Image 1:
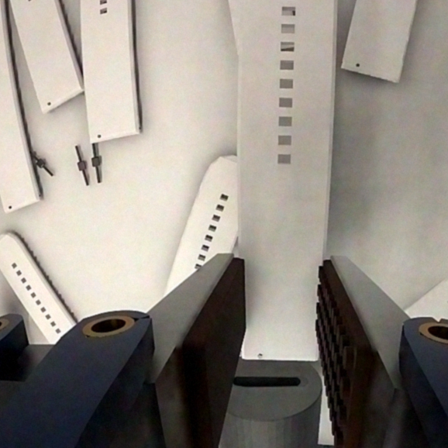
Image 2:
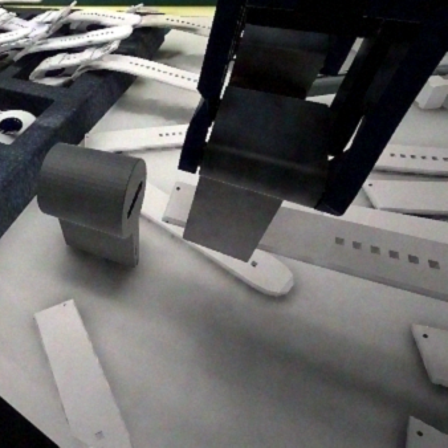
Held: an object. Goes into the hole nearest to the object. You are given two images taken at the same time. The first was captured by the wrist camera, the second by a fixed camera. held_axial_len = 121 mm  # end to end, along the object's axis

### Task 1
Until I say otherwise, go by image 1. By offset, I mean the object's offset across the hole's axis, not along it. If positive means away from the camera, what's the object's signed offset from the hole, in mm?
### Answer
-9.9 mm
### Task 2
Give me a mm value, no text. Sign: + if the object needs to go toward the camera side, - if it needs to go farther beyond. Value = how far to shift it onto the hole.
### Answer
-9.9
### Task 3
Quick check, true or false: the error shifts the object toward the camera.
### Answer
True
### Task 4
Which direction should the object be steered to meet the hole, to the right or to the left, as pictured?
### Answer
It should be steered to the left.
